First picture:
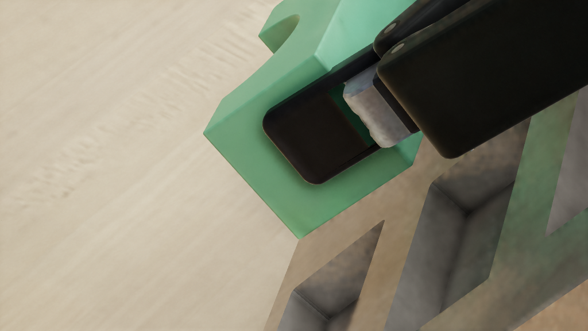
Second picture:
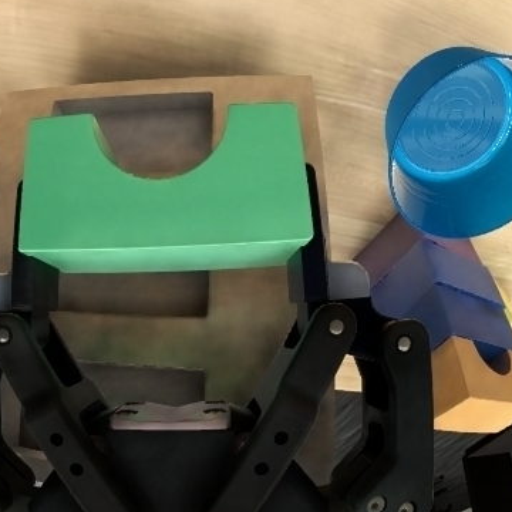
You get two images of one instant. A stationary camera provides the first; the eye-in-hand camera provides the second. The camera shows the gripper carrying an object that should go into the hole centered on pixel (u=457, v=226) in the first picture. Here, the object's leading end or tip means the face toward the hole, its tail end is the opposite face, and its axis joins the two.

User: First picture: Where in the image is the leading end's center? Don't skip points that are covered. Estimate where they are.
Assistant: (385, 134)
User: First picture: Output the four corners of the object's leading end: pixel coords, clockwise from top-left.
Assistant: (359, 105), (464, 33), (416, 167), (300, 243)
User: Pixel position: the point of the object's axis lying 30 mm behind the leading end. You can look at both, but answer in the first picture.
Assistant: (311, 50)
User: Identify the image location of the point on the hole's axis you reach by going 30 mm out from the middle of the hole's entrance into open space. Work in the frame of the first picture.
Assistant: (371, 149)
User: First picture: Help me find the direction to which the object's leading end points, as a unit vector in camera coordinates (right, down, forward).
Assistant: [0.65, 0.72, 0.24]
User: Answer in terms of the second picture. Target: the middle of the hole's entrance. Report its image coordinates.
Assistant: (109, 262)
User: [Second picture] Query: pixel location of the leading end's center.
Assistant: (172, 214)
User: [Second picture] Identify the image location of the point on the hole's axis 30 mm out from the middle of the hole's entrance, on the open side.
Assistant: (83, 237)
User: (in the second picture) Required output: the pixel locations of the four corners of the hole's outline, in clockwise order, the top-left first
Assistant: (29, 213), (211, 213), (207, 318), (15, 307)
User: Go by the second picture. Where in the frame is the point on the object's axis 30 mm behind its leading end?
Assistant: (161, 183)
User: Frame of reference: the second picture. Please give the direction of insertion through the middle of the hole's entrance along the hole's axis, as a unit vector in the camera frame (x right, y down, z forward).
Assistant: [0.13, 0.40, 0.91]
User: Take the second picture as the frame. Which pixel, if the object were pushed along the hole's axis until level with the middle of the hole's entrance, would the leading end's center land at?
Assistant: (181, 235)
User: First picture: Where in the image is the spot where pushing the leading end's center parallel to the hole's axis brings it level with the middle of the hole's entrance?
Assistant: (446, 188)
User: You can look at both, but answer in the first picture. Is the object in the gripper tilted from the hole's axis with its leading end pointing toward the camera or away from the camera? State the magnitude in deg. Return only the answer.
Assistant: 0°
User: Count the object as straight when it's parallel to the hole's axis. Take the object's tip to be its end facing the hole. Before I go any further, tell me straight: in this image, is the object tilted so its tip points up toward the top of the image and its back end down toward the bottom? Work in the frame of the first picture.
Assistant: No
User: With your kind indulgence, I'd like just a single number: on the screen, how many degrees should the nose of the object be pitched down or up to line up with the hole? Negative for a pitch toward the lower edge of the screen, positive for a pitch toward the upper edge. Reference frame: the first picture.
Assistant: +6°
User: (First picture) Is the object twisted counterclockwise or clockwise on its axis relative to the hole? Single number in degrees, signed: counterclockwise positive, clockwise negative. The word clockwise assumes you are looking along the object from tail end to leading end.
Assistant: 4
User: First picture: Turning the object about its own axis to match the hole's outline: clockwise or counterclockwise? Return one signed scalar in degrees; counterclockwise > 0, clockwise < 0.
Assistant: -4
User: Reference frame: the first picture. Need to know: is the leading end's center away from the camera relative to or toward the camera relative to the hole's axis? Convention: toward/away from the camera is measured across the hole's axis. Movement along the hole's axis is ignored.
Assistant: away
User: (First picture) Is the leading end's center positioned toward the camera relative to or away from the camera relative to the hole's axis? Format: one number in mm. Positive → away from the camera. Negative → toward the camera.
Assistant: 29
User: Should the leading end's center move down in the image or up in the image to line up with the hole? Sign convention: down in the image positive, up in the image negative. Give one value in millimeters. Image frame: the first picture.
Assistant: 5
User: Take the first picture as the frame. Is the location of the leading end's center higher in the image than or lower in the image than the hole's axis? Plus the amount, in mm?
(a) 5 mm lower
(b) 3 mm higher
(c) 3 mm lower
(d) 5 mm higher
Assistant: d
